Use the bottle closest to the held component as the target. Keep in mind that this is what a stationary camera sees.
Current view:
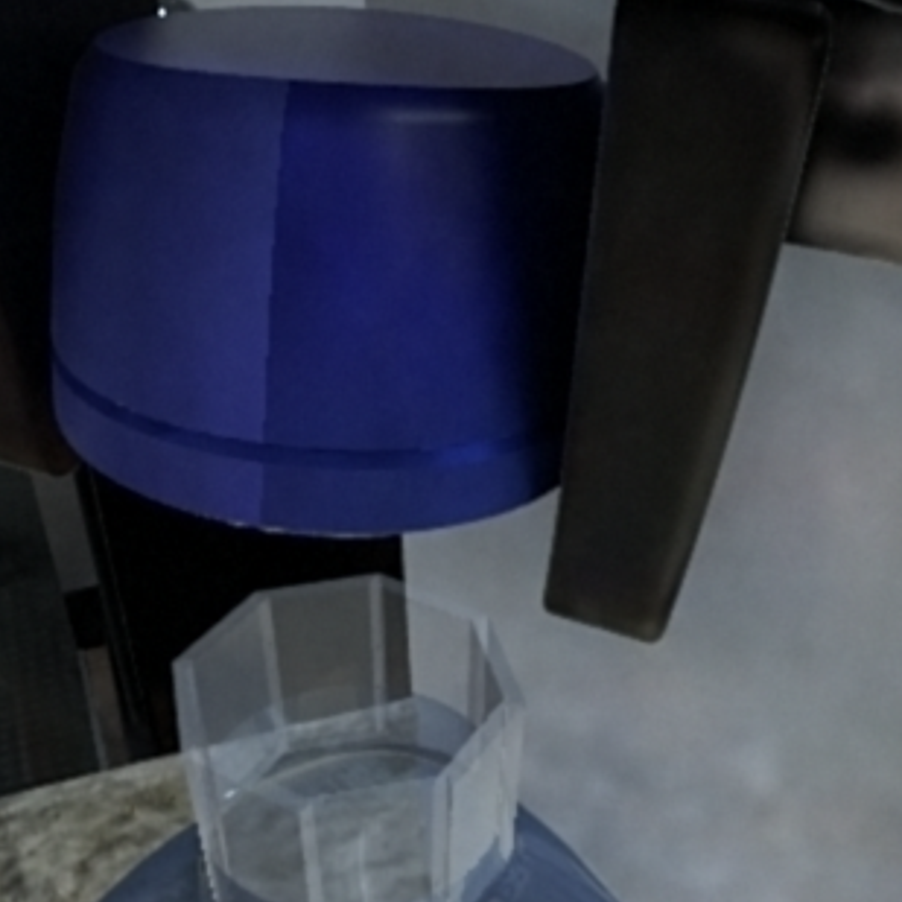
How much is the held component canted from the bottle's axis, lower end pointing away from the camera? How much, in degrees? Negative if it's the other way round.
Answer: 1

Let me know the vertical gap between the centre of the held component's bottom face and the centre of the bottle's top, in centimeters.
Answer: 2.3 cm

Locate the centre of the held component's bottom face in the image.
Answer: (326, 397)

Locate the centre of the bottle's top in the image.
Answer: (342, 679)

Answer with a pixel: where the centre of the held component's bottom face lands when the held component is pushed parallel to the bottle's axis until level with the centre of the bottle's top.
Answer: (347, 689)

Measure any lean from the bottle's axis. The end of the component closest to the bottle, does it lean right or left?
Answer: It leans left.

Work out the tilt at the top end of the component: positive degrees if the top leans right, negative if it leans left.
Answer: +7°

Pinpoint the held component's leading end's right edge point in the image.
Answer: (586, 412)

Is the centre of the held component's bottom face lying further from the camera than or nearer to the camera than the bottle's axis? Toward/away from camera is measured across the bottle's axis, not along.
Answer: Nearer

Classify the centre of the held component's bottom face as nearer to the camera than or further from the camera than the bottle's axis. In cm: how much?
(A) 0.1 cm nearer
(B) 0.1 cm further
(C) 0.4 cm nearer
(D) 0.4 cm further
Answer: A

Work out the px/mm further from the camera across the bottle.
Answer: 9.1

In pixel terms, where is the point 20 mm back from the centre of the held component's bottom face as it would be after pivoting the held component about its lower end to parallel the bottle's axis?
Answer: (299, 64)

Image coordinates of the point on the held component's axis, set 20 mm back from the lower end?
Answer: (345, 65)

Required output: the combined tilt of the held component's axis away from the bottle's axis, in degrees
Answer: 7°
